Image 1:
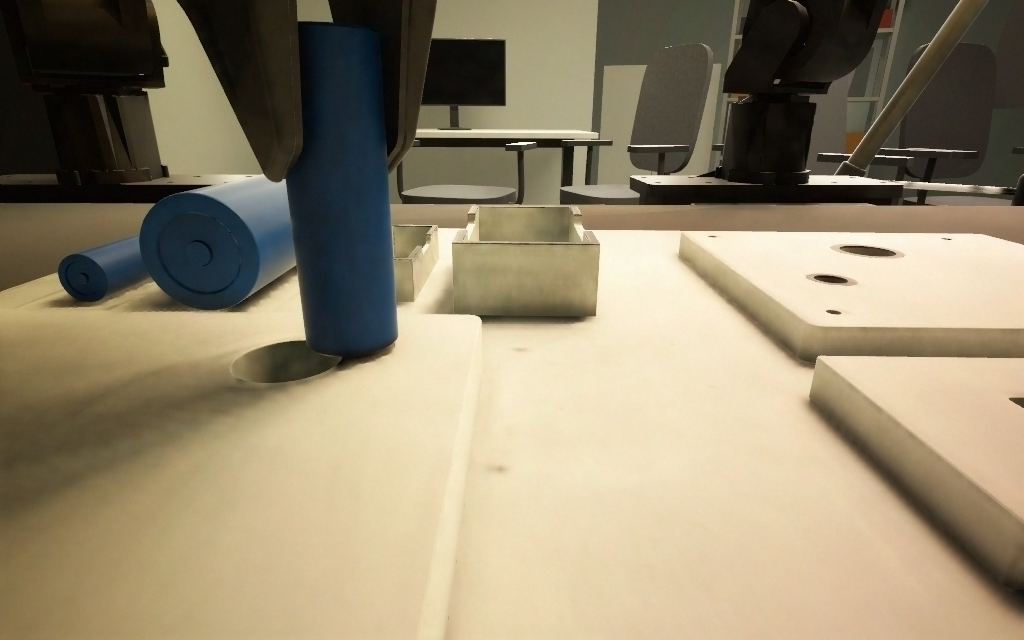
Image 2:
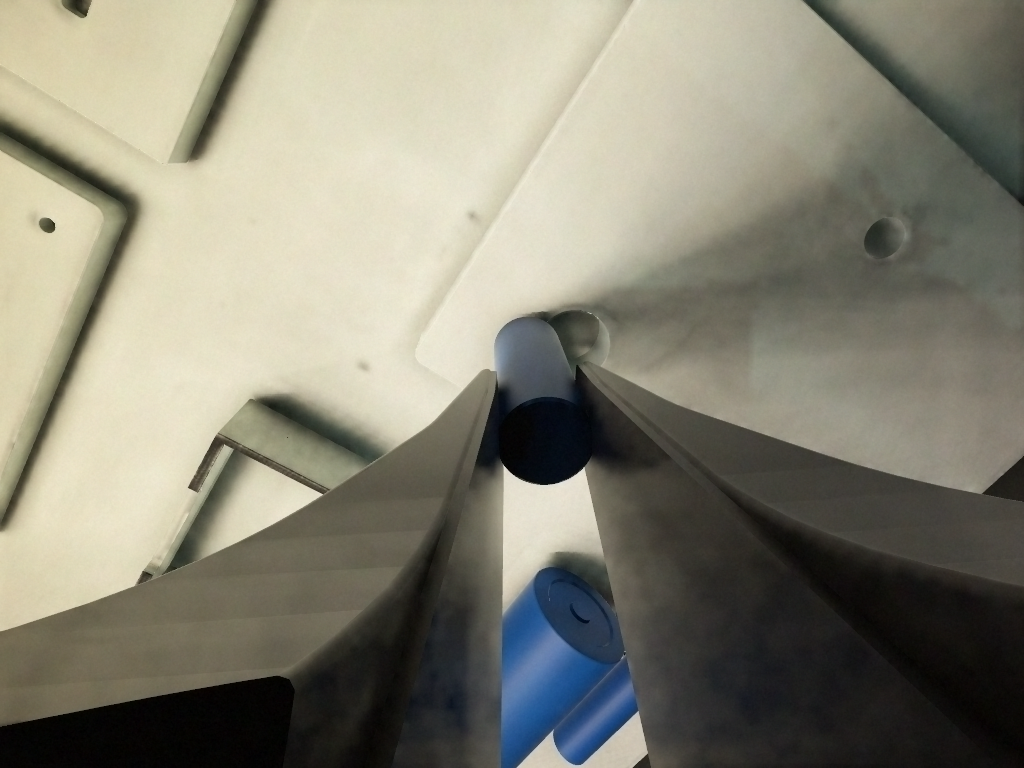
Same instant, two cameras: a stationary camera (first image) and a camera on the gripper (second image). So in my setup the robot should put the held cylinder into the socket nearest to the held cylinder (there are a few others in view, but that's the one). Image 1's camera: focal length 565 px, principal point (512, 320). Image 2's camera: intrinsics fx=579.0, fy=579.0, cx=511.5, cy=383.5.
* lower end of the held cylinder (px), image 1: (353, 340)
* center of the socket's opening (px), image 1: (288, 359)
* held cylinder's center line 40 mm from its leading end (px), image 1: (330, 95)
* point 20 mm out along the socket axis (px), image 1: (272, 240)
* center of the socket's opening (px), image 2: (573, 345)
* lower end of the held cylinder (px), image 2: (526, 348)
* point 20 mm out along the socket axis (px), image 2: (585, 376)
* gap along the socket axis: 1.0 mm
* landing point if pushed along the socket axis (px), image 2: (526, 346)
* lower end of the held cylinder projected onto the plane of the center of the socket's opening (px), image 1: (353, 345)
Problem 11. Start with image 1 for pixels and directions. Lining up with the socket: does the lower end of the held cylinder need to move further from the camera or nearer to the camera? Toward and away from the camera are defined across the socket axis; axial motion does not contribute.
nearer
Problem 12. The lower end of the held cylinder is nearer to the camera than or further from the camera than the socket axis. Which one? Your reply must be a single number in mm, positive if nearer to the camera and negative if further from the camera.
-2.7
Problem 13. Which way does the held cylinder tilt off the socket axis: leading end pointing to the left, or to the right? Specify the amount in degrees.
right, 0.1 degrees
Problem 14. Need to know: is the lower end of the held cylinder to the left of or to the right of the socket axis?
right
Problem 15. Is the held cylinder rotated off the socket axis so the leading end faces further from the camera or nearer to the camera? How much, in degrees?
further, 1.2 degrees
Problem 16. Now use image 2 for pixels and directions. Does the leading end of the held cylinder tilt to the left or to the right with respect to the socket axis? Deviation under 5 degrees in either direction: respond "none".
none
